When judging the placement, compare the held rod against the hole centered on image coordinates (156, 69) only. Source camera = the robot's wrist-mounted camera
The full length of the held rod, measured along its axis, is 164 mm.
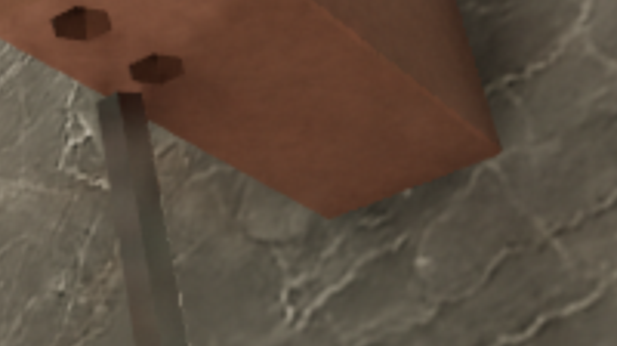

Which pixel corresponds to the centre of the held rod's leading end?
(120, 104)
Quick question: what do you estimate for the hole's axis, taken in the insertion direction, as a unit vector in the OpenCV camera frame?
[-0.12, -0.79, 0.61]
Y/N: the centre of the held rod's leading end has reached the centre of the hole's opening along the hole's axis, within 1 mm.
No
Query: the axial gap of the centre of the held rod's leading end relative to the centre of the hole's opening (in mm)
4.6 mm
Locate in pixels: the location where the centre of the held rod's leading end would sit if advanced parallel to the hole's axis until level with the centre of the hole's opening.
(116, 64)
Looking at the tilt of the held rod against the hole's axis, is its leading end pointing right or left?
Left
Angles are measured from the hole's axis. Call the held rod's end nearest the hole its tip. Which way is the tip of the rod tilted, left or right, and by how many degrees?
Left, 4 degrees
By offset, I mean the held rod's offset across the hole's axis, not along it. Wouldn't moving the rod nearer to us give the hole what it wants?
No
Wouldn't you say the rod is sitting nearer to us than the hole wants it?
Yes
